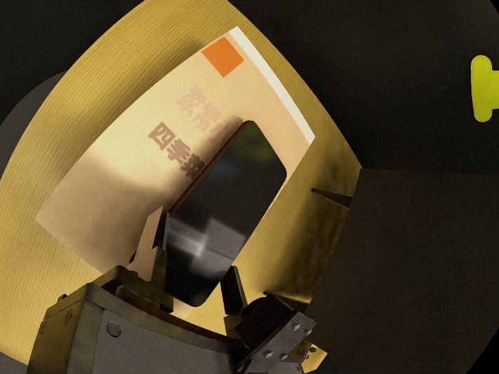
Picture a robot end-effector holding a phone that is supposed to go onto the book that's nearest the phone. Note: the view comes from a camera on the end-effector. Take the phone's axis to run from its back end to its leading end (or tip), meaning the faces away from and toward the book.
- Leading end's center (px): (220, 211)
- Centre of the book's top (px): (209, 166)
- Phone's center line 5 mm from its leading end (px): (223, 212)
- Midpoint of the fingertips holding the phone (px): (197, 247)
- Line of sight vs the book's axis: 26 degrees
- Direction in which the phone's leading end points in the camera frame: [-0.60, 0.00, 0.80]
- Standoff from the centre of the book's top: 21.9 mm
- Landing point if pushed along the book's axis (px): (208, 206)
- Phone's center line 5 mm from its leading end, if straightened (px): (223, 213)
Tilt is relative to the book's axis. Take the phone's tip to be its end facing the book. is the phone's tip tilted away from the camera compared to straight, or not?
no
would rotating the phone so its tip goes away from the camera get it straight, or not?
yes
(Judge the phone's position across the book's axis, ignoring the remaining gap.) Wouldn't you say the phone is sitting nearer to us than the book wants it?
No
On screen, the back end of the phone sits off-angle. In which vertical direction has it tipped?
Up
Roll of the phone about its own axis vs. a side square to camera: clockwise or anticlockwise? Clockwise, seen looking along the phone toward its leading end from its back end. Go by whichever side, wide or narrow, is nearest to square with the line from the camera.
Clockwise
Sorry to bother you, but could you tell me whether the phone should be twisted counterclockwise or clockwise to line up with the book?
Counterclockwise
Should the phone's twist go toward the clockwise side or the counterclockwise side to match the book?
counterclockwise
